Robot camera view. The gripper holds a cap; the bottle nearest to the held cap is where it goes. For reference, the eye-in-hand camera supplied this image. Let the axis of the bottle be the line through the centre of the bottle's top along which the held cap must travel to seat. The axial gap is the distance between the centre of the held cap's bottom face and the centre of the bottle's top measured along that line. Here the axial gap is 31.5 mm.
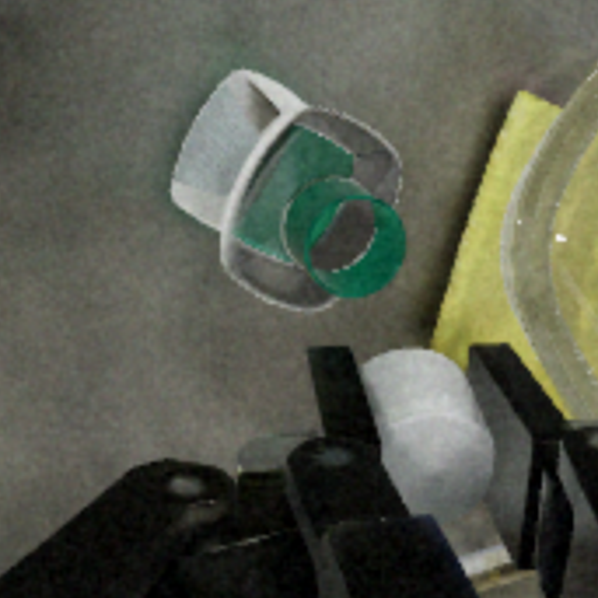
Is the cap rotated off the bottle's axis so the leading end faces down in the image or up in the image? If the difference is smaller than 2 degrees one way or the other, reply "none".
up
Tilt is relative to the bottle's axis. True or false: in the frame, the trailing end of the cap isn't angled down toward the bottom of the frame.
False
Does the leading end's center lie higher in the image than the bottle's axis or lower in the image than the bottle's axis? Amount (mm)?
19.3 mm lower
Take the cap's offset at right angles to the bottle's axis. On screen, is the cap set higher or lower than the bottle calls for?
lower
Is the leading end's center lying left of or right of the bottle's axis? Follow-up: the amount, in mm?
0.8 mm left
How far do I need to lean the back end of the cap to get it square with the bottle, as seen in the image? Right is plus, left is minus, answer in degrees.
8°
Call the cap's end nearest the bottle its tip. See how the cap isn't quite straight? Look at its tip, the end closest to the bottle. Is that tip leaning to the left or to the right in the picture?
Right
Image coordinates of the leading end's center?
[403, 406]
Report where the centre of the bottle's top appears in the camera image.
[356, 247]
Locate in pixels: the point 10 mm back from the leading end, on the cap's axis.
[415, 442]
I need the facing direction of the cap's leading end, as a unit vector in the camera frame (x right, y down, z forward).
[-0.06, -0.47, 0.88]
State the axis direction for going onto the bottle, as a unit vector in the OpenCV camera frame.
[-0.20, -0.29, 0.94]
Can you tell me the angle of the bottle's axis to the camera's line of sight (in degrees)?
23
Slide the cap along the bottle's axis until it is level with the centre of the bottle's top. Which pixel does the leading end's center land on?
[349, 344]
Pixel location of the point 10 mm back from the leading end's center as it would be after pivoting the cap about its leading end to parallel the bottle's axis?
[424, 431]
